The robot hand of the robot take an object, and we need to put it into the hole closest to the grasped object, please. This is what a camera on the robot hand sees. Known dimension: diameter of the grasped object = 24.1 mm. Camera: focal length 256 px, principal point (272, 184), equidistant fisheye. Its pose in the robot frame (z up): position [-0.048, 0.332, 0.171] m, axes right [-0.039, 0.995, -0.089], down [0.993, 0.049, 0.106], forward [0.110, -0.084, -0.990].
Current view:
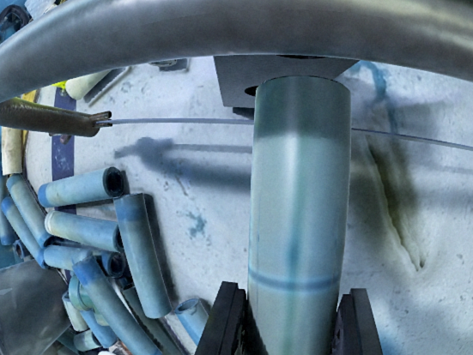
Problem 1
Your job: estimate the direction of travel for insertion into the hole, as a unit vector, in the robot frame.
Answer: [-1.00, 0.00, 0.00]
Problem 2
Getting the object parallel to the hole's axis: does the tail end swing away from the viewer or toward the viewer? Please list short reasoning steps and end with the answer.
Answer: If it were straight, the object would be seen about 75° from end-on
It's seen about 71° from end-on
Its tail end leans 75 - 71 = 4° toward the viewer, so its leading end points away from the viewer
Answer: Away
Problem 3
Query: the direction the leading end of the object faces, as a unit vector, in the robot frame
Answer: [-1.00, 0.00, -0.08]
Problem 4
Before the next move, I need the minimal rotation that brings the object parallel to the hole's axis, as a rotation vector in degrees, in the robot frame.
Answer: [0, 5, 0]
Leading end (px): (303, 92)
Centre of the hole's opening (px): (302, 41)
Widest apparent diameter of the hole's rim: 97 px
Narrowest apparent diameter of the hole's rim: 41 px
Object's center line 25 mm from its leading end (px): (299, 190)
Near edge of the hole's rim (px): (302, 17)
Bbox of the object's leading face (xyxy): [256, 74, 350, 105]
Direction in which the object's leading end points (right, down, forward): [0.05, -1.00, -0.03]
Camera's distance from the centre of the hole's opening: 7.2 cm
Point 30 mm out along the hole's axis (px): (299, 151)
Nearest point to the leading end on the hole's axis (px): (301, 92)
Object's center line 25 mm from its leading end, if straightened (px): (299, 189)
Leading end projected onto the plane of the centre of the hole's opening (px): (304, 41)
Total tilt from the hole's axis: 5°
